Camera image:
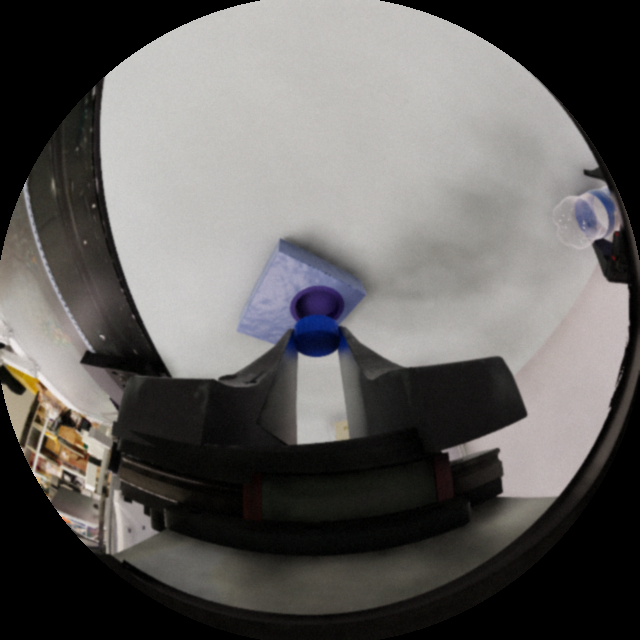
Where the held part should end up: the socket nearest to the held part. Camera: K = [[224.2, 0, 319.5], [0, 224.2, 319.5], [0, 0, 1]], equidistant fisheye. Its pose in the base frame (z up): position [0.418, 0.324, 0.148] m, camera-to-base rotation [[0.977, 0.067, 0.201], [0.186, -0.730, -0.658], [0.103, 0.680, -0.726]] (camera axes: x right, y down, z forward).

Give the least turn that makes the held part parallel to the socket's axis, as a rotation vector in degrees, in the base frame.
[-5, 3, 0]

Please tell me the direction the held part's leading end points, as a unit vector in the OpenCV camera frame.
[-0.04, -0.73, 0.68]

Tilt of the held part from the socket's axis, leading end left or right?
Right

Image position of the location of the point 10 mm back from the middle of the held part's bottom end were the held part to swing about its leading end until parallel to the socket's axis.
(317, 341)

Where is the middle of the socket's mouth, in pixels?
(317, 308)

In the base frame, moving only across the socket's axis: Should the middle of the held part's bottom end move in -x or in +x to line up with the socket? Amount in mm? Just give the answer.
+x, 2.6 mm

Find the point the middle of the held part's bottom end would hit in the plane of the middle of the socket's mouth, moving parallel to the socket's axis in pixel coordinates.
(313, 308)

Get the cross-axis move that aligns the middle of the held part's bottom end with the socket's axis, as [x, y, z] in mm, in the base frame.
[2.6, 0.8, 0.0]

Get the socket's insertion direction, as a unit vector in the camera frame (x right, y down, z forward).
[-0.10, -0.68, 0.73]

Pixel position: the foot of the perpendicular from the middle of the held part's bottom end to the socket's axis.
(320, 329)

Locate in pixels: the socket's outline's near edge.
(315, 290)

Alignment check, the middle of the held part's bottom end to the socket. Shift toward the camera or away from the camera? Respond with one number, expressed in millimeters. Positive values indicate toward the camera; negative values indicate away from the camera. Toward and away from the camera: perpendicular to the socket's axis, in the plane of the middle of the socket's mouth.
0.1

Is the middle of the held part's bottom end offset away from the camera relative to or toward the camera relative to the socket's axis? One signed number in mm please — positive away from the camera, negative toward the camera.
0.1

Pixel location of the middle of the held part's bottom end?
(316, 330)

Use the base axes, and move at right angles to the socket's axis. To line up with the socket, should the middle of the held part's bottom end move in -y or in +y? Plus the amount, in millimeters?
+y, 0.8 mm

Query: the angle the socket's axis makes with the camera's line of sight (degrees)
40°

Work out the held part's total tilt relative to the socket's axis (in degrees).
6°

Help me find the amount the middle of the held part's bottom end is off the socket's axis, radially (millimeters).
2.7 mm
